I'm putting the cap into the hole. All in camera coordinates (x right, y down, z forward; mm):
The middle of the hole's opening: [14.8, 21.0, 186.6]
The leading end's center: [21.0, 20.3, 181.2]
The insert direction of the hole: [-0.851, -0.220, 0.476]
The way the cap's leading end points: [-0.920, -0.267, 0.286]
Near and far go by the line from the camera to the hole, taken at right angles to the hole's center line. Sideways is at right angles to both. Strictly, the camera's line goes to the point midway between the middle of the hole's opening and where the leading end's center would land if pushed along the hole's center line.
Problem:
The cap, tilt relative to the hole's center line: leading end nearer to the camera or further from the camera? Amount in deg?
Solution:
nearer, 12°
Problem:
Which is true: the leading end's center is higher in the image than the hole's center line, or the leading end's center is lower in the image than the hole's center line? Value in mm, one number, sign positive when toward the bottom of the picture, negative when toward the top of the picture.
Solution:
-2
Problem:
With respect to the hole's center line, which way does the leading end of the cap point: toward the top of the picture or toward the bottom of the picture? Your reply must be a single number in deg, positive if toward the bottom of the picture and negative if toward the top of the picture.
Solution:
-1
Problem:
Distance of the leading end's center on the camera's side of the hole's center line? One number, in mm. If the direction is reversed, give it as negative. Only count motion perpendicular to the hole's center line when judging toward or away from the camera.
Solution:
2
